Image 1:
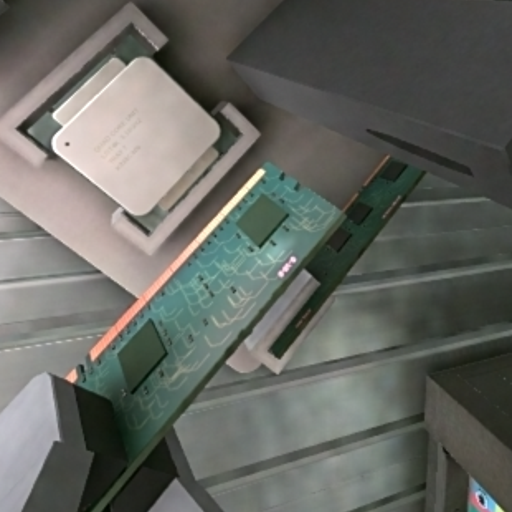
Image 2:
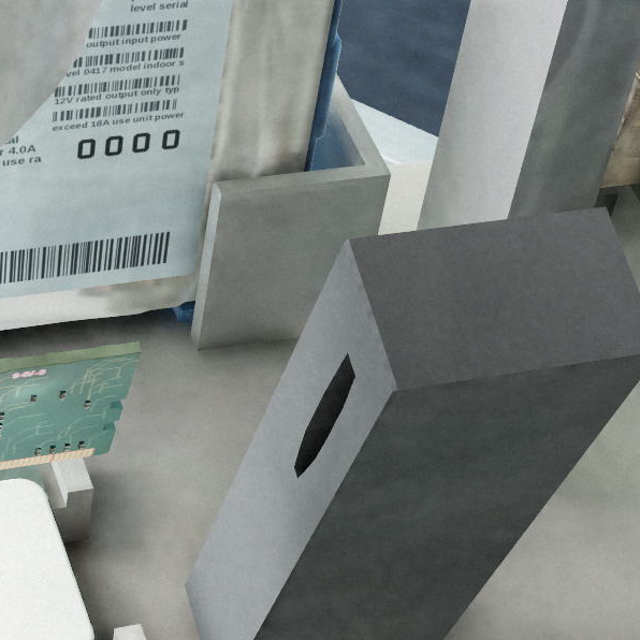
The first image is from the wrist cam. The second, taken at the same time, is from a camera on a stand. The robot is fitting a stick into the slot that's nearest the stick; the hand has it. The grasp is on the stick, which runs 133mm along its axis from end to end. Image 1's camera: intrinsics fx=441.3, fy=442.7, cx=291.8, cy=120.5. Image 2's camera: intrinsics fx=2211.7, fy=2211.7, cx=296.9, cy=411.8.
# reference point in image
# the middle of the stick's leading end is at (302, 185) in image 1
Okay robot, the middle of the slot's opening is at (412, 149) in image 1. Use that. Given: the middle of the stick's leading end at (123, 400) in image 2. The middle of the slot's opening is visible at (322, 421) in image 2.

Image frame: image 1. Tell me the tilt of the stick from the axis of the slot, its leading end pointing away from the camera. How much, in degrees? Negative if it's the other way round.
0
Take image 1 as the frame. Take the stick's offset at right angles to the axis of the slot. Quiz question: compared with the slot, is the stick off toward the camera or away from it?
Toward it
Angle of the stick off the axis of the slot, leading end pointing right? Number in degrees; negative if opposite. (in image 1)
1
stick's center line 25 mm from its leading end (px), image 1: (225, 272)
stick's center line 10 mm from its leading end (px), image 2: (53, 410)
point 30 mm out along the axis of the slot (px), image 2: (112, 453)
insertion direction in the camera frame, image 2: [0.94, -0.14, 0.32]
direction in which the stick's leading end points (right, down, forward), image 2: [0.94, -0.14, 0.31]
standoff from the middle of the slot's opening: 24 mm
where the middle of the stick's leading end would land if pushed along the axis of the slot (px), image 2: (286, 376)
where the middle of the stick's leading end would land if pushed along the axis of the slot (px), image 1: (368, 108)
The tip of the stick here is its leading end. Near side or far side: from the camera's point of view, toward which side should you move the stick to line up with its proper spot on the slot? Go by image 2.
Near side
